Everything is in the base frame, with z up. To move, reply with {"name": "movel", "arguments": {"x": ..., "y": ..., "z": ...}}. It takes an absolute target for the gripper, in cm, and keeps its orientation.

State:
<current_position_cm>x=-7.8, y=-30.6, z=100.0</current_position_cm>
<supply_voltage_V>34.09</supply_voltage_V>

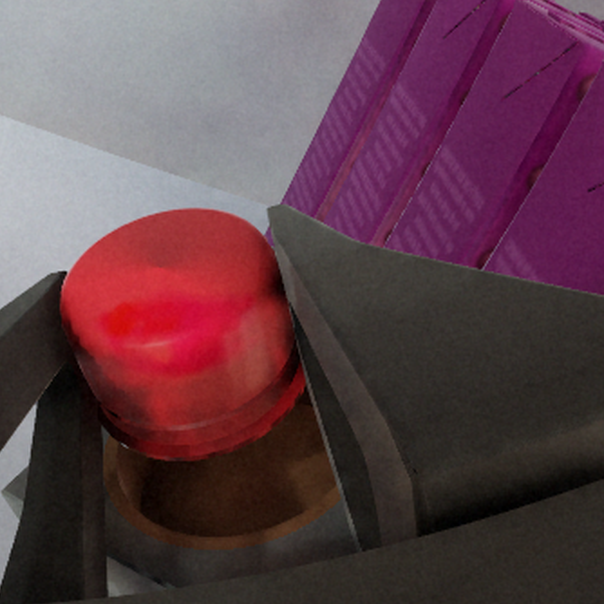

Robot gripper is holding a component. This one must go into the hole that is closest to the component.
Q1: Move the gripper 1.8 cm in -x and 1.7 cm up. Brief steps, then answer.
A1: Now at x=-7.8, y=-30.6, z=100.0
Move by x=-1.8, y=0.0, z=1.7
x: -7.8 - 1.8 = -9.6
y: -30.6 + 0.0 = -30.6
z: 100.0 + 1.7 = 101.7
Final answer: {"name": "movel", "arguments": {"x": -9.6, "y": -30.6, "z": 101.7}}
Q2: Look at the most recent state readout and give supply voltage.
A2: 34.09 V
